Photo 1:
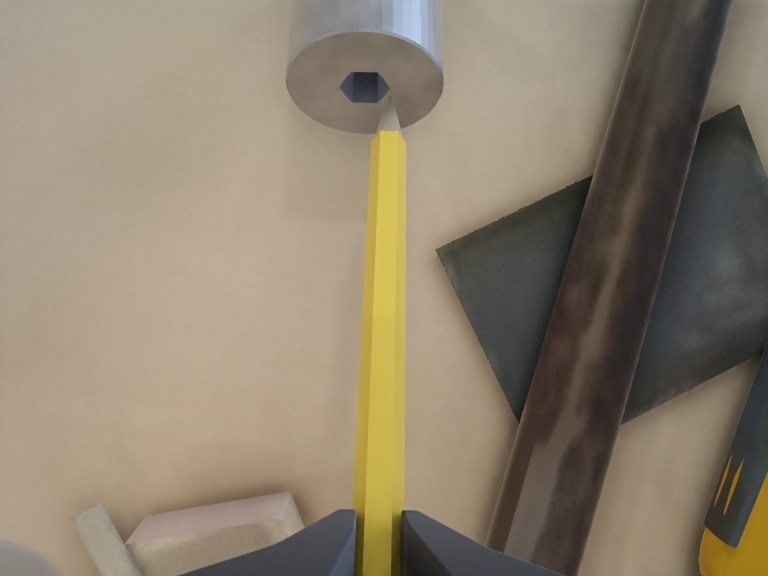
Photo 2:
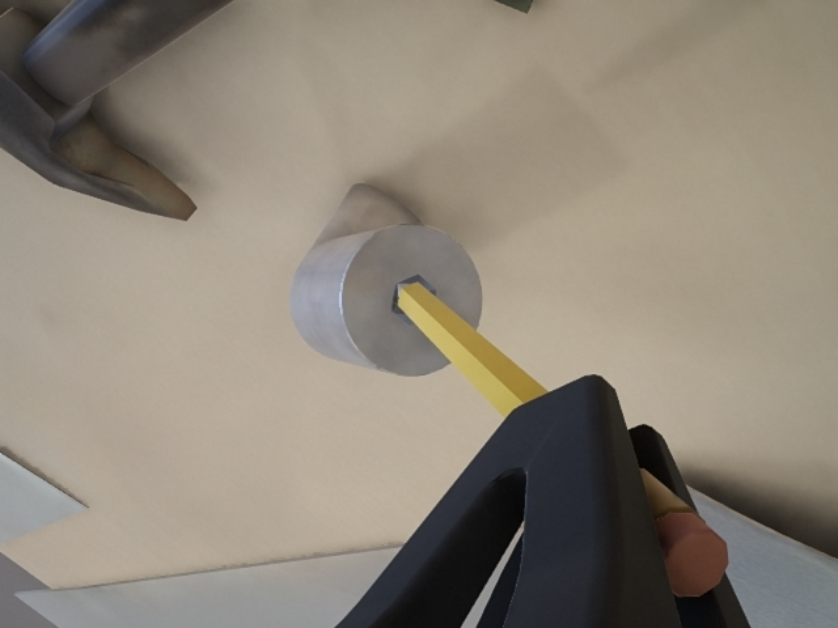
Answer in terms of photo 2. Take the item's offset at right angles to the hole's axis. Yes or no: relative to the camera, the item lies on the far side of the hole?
No
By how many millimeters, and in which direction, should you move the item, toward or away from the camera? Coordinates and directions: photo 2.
5 mm away from the camera
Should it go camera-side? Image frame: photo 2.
No.
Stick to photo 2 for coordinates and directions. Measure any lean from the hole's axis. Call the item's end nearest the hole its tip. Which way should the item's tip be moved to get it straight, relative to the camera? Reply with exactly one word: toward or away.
toward
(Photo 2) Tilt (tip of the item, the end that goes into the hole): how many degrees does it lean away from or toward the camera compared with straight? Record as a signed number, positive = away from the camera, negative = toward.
9°
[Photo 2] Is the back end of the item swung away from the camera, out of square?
No
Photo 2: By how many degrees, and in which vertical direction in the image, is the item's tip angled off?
12° up
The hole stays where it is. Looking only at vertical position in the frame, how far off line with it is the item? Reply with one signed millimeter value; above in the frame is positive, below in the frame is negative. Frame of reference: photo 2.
+4 mm
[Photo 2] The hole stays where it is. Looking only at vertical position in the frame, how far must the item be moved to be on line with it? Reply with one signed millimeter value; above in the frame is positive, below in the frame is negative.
-4 mm
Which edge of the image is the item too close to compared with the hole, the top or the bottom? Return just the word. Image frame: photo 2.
top
